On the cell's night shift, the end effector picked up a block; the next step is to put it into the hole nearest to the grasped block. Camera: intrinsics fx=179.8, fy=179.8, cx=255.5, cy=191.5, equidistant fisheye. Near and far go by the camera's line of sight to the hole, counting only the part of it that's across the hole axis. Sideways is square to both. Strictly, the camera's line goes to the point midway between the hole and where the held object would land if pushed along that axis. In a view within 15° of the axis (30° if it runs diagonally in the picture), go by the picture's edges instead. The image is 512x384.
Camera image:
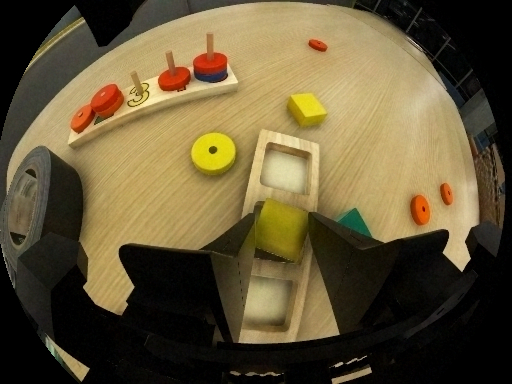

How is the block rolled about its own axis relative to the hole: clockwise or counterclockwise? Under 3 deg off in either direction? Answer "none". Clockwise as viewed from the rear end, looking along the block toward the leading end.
Clockwise
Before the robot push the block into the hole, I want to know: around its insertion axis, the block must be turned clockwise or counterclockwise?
Counterclockwise
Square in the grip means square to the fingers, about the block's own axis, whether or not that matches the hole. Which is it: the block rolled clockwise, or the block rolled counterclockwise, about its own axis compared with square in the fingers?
Clockwise
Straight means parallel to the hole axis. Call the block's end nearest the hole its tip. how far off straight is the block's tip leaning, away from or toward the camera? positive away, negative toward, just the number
+7.5°
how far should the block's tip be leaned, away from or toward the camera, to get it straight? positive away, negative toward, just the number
-7.5°
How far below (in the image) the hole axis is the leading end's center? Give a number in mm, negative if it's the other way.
-1
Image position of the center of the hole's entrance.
(278, 232)
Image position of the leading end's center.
(280, 231)
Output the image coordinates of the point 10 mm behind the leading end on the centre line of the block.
(281, 229)
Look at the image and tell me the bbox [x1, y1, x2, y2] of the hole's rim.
[244, 199, 308, 265]
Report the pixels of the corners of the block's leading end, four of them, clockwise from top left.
(266, 201), (309, 217), (294, 261), (248, 244)
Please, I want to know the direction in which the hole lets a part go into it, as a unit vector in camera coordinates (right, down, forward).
[-0.12, 0.33, 0.94]
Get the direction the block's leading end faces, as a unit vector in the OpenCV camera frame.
[0.03, 0.33, 0.94]
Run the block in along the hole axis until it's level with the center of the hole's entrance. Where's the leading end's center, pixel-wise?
(278, 231)
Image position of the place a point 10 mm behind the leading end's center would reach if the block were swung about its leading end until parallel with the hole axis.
(284, 229)
